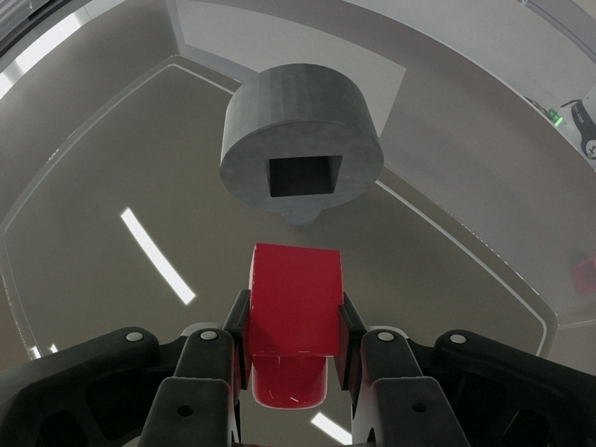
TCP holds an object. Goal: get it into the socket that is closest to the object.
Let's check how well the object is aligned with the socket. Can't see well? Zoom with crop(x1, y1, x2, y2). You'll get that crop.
crop(130, 107, 470, 447)
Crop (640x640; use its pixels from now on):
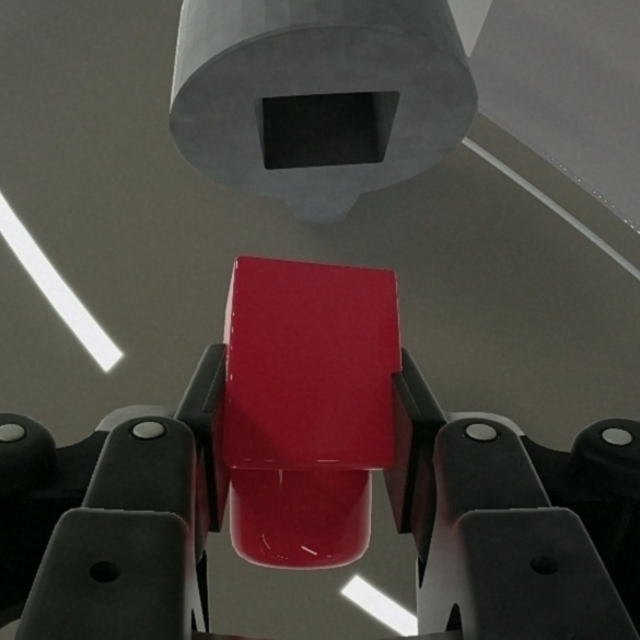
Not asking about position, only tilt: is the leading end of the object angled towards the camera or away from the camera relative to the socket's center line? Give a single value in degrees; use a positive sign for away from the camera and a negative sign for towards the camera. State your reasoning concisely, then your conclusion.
If it were straight, the object would be seen about 76° from end-on
It's seen about 69° from end-on
Its back end leans 76 - 69 = 7° towards the camera, so its leading end points away from the camera
Answer: 7
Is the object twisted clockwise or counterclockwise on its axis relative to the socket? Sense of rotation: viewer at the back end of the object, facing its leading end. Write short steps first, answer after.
Across its leading end, its midline runs from (230, 285) to (372, 297)
Matched to the socket, that would run from (230, 291) to (375, 292)
So it's rolled about 13° clockwise
Answer: Clockwise
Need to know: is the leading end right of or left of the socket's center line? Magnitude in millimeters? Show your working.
Leading end at (302, 292), socket at (325, 133)
Gap along the axis ≈ 39.8 mm
Pushed straight in, it lands at (292, 136)
Its miss has a component of 33.8 px left
Scale that way ≈ 4.0 px/mm
Offset = 33.8 / 4.0 = 8.4 mm
Answer: Left, 8.4 mm
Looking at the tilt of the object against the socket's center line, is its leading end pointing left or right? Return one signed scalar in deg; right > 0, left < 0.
4
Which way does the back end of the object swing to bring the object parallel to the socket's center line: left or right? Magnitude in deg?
Right, 4°
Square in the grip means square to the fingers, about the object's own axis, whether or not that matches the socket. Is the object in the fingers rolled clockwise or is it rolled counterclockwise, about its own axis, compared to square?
Clockwise
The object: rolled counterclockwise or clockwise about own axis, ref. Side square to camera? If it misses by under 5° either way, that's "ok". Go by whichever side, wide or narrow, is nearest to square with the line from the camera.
Clockwise
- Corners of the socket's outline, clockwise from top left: (252, 98), (401, 90), (382, 162), (264, 170)
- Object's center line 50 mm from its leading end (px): (300, 528)
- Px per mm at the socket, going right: 4.0
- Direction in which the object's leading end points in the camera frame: [0.00, -0.87, 0.50]
